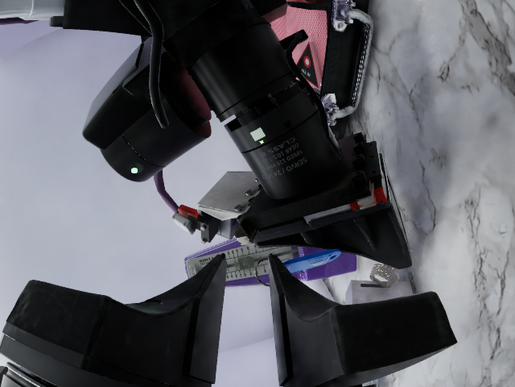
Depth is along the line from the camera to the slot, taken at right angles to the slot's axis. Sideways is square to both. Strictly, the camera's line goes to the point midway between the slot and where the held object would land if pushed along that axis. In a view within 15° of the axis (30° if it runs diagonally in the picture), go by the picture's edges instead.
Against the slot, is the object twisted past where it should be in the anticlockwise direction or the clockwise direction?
clockwise
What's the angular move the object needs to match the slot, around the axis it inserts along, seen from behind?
29 degrees counterclockwise
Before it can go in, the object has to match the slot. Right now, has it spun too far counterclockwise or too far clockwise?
clockwise
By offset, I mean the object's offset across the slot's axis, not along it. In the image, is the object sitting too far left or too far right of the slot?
Right
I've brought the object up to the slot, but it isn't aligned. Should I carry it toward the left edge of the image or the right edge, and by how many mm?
The left edge, 2.8 mm
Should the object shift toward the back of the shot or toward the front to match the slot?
Toward the front
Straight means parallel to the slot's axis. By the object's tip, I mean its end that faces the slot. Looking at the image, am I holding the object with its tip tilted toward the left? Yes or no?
Yes
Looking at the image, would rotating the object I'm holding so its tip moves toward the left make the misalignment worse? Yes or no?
Yes
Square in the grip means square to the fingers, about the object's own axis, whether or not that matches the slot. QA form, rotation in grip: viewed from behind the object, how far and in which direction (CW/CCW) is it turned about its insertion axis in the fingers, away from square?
20° CW
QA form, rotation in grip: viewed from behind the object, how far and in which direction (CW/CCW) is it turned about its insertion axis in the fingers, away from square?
20° CW
